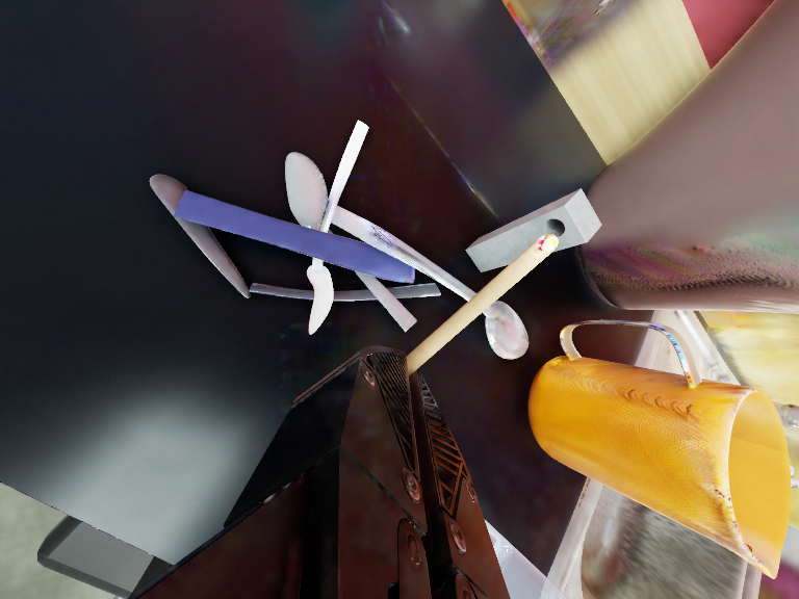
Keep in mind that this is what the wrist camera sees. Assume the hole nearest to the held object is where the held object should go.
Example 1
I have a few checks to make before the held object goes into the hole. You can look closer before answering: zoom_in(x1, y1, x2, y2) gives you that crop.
zoom_in(490, 170, 600, 280)
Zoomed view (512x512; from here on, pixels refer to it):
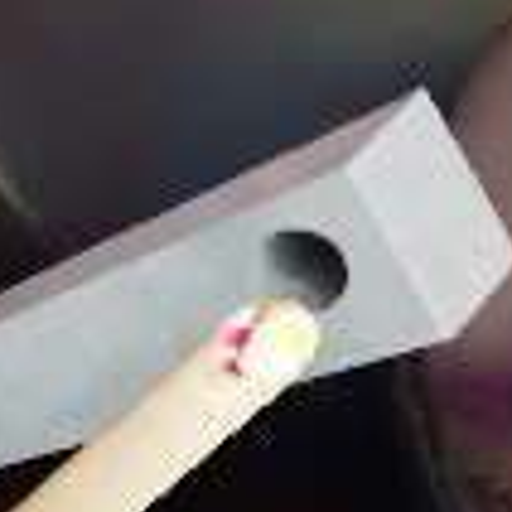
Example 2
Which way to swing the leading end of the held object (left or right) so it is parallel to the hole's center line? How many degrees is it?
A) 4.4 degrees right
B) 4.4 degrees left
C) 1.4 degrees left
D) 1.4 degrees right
B
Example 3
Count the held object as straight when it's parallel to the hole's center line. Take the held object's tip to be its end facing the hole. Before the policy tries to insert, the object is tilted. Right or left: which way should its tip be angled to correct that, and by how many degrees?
Left, 4.4 degrees
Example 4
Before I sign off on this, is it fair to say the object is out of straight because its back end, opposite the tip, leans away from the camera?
Yes
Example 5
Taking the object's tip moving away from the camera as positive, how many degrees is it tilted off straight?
-11.1°
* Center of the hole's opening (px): [296, 272]
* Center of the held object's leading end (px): [296, 317]
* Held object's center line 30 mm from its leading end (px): [105, 485]
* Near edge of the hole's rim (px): [328, 238]
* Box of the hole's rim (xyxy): [247, 229, 348, 314]
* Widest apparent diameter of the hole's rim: 102 px
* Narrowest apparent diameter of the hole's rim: 84 px
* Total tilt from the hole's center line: 11.9 degrees
